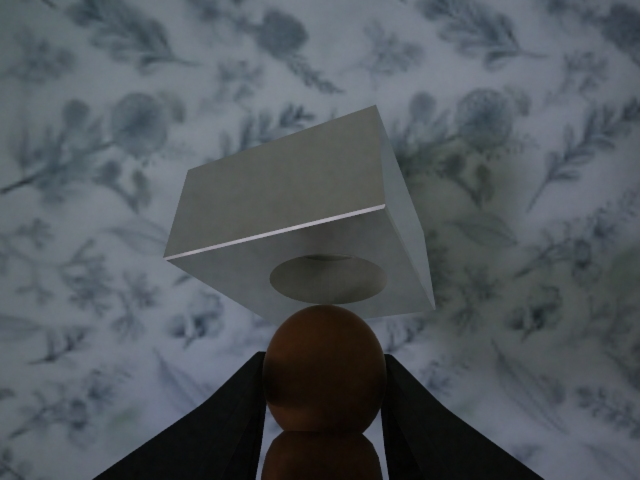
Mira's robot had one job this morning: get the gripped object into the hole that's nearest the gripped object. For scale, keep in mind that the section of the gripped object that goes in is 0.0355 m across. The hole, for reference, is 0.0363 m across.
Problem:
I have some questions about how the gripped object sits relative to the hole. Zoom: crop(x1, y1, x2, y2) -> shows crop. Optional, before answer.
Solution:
crop(90, 120, 450, 480)
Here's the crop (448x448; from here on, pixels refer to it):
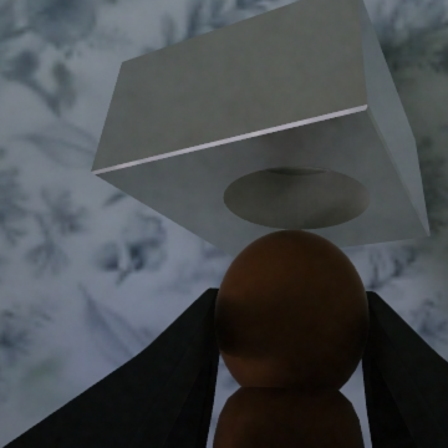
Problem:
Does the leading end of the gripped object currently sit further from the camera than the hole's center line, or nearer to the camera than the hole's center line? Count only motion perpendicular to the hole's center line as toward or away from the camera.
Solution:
Further
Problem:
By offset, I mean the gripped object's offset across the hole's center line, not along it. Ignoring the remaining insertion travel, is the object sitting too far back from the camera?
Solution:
Yes.
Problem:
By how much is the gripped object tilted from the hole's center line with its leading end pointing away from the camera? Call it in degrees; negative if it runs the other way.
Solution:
-3
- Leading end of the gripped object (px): x=293, y=232
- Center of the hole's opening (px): x=296, y=202
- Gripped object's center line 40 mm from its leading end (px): x=289, y=415
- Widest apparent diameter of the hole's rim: 147 px
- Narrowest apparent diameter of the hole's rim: 63 px
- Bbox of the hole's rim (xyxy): [223, 166, 370, 229]
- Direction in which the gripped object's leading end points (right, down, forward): [0.03, -0.88, 0.48]
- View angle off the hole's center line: 65°
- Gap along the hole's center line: 6 mm
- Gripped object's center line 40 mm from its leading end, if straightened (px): x=291, y=415
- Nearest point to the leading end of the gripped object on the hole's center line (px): x=296, y=223
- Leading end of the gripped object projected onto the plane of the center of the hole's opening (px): x=293, y=212
